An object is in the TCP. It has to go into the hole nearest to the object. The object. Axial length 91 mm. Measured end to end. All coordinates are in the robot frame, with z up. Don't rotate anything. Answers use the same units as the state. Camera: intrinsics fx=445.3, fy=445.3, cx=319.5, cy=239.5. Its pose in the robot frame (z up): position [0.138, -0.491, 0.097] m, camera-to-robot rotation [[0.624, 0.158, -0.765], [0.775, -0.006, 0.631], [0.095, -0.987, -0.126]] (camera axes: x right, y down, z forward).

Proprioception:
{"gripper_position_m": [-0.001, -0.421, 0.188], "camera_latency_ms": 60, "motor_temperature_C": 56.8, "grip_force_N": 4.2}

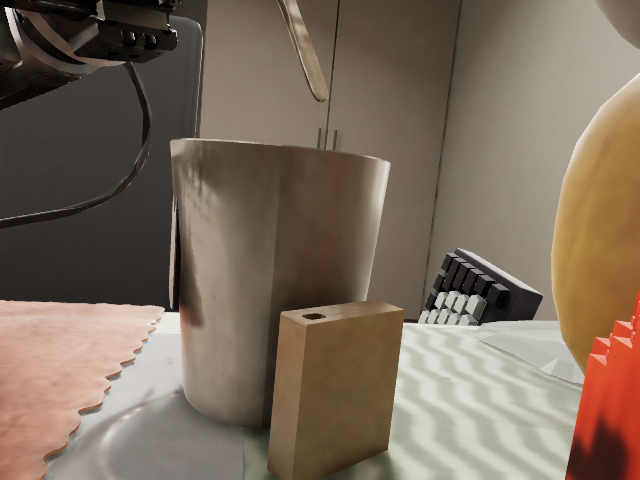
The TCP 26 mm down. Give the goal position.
[-0.001, -0.421, 0.162]
